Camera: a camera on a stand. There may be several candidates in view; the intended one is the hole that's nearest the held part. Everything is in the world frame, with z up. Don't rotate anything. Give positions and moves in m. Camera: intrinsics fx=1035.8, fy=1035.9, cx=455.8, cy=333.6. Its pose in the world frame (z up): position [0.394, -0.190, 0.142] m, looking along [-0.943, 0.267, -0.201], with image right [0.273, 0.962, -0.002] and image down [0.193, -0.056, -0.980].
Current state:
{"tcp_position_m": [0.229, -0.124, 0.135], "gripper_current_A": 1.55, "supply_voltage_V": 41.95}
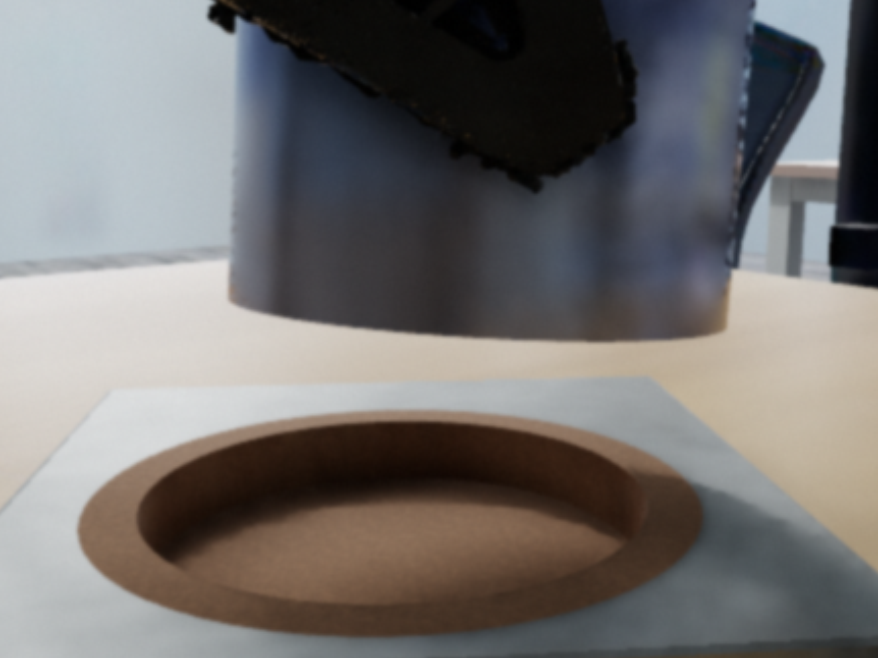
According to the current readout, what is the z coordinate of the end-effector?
0.135

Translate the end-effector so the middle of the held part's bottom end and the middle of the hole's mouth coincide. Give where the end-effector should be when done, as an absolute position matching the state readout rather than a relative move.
[0.231, -0.139, 0.104]
